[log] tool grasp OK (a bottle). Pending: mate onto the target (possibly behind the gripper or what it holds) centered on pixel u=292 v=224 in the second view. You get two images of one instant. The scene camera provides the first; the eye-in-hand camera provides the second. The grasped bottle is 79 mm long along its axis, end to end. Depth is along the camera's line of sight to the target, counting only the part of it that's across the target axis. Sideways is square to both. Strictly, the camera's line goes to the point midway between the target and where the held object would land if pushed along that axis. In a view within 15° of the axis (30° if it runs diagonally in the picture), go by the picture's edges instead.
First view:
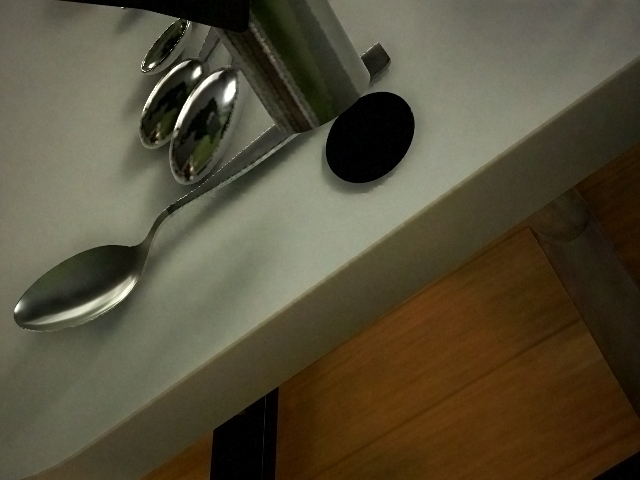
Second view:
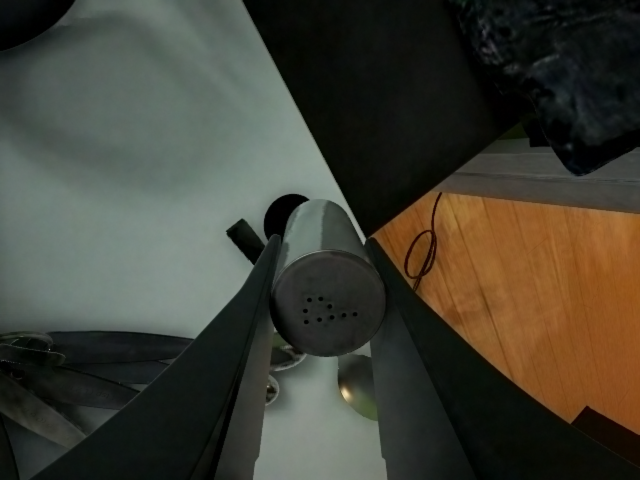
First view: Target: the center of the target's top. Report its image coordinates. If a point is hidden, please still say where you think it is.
(368, 136)
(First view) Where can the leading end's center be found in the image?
(322, 99)
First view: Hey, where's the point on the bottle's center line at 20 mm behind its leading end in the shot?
(289, 45)
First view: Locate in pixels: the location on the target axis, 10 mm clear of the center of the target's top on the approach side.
(352, 121)
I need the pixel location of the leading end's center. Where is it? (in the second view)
(319, 232)
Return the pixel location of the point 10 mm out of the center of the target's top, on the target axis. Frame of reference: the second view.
(300, 227)
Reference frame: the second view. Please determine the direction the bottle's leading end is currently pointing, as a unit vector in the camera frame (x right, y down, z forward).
[-0.03, -0.28, 0.96]
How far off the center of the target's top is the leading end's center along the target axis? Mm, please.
28 mm
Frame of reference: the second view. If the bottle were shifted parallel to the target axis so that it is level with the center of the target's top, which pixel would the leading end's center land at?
(296, 223)
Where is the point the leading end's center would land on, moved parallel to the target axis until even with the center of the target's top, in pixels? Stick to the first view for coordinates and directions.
(368, 141)
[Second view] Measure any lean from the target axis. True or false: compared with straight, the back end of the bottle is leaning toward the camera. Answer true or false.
true
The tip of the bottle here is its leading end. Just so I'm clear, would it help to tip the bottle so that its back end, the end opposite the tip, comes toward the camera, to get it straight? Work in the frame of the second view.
No
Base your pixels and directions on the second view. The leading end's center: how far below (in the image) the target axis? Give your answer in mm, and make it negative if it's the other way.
-1
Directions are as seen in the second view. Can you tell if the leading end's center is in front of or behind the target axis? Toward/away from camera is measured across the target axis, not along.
behind
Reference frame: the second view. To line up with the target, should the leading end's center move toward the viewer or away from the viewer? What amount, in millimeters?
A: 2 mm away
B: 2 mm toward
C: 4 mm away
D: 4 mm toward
B
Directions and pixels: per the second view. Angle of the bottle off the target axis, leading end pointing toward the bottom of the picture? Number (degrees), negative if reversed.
-13
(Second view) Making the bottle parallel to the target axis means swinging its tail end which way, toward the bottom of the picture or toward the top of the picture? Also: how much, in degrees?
up, 13 degrees
